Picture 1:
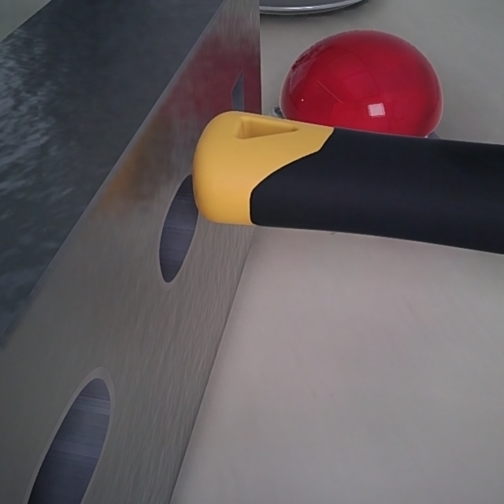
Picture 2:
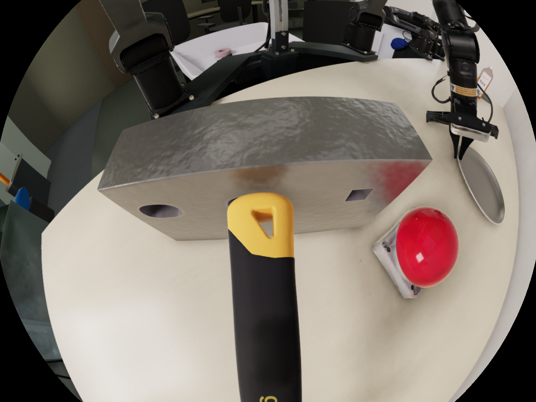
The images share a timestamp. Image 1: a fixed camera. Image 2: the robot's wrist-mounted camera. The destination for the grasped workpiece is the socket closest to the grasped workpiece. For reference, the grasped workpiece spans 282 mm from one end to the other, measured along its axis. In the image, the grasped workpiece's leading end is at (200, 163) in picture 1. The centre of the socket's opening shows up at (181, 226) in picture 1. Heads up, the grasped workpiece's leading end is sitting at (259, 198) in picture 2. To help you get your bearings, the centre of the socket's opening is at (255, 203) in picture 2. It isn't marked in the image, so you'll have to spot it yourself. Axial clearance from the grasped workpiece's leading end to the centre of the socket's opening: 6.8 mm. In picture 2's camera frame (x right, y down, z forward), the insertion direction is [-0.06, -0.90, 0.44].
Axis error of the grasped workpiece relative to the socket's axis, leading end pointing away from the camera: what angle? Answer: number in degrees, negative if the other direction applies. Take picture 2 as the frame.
-1

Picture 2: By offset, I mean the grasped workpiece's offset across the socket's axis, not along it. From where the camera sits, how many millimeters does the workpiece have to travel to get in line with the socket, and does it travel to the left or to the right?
2.8 mm, to the left

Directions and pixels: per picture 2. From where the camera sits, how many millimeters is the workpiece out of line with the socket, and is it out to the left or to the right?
2.8 mm, to the right

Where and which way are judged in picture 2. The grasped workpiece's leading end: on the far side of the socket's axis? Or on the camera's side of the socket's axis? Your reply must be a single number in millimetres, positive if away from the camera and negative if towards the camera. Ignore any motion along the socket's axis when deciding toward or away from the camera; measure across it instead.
-20.8

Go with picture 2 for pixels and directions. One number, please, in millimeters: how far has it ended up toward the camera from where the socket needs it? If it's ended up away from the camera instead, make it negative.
+20.8 mm
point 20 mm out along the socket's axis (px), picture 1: (246, 234)
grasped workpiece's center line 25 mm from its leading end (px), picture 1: (290, 172)
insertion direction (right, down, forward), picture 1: [-0.98, -0.12, 0.17]
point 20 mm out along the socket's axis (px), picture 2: (256, 232)
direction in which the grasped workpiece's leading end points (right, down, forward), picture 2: [-0.07, -0.90, 0.43]
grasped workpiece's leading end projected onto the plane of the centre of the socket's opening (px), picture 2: (258, 188)
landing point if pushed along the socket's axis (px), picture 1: (177, 160)

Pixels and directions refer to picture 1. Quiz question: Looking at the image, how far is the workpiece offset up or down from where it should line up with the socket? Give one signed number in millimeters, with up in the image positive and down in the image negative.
+18.7 mm

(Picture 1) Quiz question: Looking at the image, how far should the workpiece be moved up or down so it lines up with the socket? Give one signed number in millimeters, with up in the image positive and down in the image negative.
-18.7 mm
